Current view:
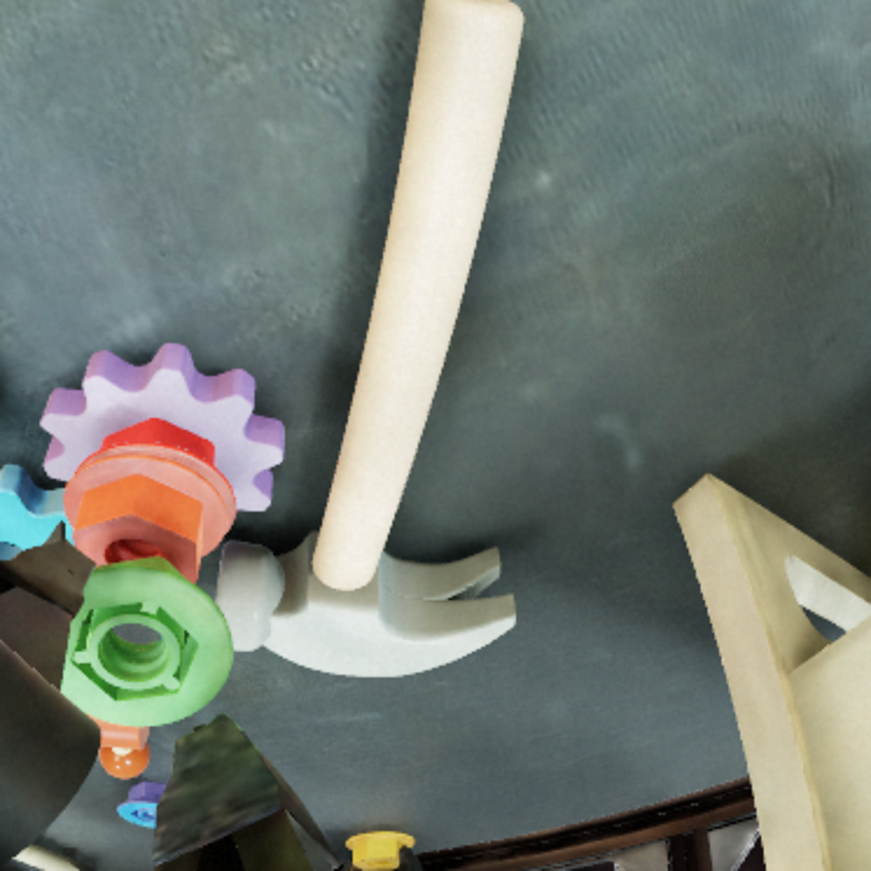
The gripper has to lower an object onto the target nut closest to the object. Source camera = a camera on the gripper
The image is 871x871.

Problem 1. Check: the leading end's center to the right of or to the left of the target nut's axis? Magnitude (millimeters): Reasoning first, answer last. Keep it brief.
Leading end at (139, 615), target nut at (134, 559)
Gap along the axis ≈ 12.6 mm
Pushed straight on, it lands at (149, 562)
Its miss has a component of 15.2 px right
Scale that way ≈ 5.07 px/mm
Offset = 15.2 / 5.07 = 3.0 mm
=> right, 3.0 mm

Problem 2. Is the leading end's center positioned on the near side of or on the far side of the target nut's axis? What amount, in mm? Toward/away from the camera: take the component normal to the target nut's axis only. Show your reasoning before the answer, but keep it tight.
Leading end at (139, 615), target nut at (134, 559)
Gap along the axis ≈ 12.6 mm
Pushed straight on, it lands at (149, 562)
Its miss has a component of 0.2 px to the far side
Scale that way ≈ 2.98 px/mm
Offset = 0.2 / 2.98 = 0.1 mm
=> far side, 0.1 mm

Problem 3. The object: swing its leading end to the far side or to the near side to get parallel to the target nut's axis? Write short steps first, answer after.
If it were straight, the object would be seen about 58° from end-on
It's seen about 33° from end-on
Its back end leans 58 - 33 = 25° to the near side, so its leading end points to the far side
=> near side

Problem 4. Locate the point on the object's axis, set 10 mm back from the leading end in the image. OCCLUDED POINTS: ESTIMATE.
(134, 646)

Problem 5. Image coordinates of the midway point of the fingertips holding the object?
(136, 642)

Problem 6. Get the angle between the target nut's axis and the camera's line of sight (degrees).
54 degrees
